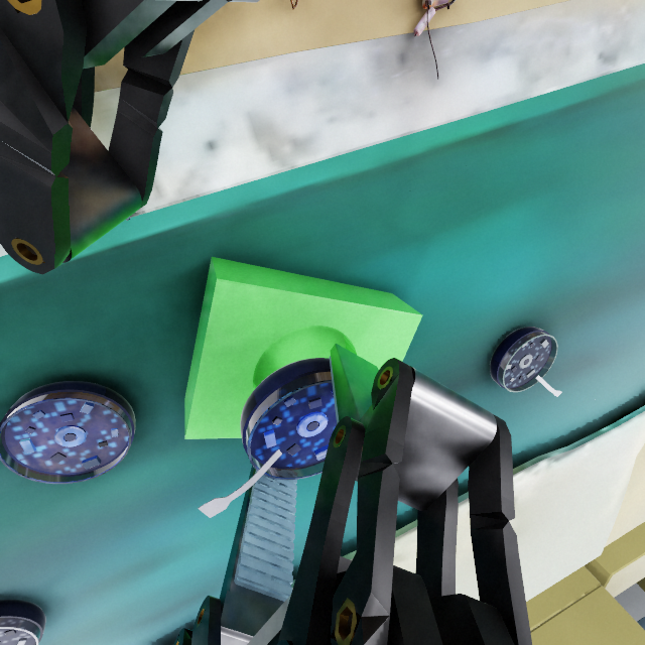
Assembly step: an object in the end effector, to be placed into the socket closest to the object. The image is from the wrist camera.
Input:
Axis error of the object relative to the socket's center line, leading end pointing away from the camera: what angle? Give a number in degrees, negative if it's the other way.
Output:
-5

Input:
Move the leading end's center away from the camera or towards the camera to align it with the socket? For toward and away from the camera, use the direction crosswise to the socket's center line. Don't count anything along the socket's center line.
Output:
Away

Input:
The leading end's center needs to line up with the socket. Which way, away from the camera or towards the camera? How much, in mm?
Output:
Away, 11.6 mm
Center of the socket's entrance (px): (307, 374)
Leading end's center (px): (302, 403)
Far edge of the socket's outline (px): (324, 409)
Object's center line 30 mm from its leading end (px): (323, 450)
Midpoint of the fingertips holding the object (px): (311, 413)
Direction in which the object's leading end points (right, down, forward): [-0.35, -0.51, 0.79]
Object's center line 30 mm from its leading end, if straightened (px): (322, 447)
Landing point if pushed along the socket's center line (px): (286, 368)
